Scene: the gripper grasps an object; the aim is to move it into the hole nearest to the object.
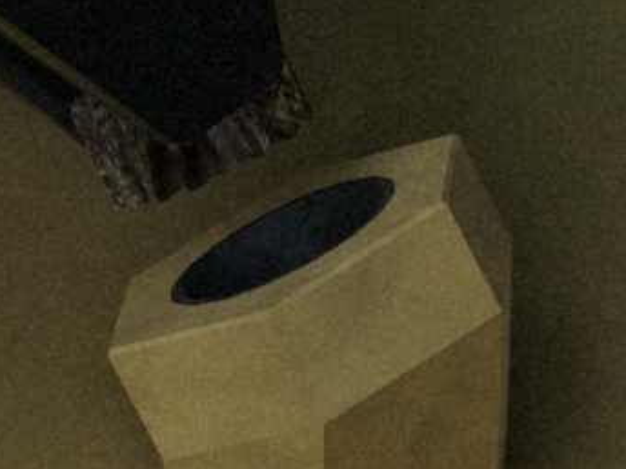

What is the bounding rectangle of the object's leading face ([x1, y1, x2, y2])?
[115, 112, 313, 211]

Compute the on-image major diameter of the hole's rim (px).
226

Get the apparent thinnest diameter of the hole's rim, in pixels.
58

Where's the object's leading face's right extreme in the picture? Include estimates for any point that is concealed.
[313, 114]

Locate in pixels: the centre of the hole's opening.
[282, 240]

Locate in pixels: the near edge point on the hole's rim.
[296, 266]

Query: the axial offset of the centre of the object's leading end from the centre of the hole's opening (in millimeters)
8.6

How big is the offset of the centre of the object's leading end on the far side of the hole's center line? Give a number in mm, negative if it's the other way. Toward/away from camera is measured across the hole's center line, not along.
5.2

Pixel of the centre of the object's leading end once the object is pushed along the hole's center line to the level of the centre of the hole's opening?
[255, 239]

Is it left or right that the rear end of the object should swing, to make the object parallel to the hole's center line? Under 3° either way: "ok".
ok

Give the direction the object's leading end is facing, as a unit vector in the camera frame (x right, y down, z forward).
[0.42, 0.88, 0.22]

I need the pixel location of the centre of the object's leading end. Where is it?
[214, 161]

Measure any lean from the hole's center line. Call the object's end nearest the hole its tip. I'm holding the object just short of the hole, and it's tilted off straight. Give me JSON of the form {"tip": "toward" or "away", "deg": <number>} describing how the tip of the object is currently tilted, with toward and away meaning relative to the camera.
{"tip": "toward", "deg": 5}

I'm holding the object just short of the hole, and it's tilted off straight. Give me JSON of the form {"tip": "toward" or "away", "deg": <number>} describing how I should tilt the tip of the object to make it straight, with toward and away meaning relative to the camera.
{"tip": "away", "deg": 5}
